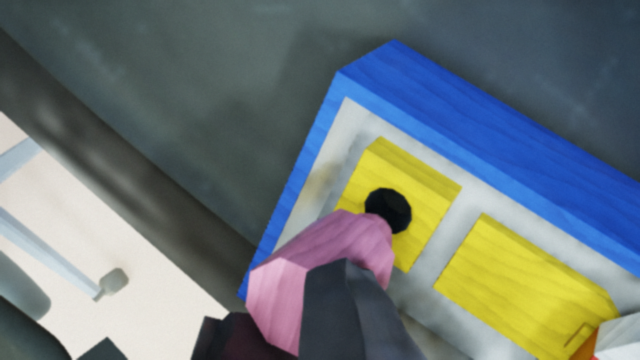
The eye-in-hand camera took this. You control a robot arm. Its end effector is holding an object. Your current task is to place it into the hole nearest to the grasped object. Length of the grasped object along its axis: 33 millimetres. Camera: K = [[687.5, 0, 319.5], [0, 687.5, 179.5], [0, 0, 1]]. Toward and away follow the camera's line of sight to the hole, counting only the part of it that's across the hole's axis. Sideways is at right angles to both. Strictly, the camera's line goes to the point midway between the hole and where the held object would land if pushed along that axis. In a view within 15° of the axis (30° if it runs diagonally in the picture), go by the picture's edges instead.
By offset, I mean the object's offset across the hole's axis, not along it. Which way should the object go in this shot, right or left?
It should go left.
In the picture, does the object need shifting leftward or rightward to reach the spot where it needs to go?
It needs shifting leftward.
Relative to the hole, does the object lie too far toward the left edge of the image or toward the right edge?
It lies too far toward the right edge.
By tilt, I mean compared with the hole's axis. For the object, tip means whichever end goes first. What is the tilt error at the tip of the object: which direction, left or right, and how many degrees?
Right, 3°
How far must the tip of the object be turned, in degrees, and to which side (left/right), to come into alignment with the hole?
3 degrees, left
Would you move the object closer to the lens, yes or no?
No
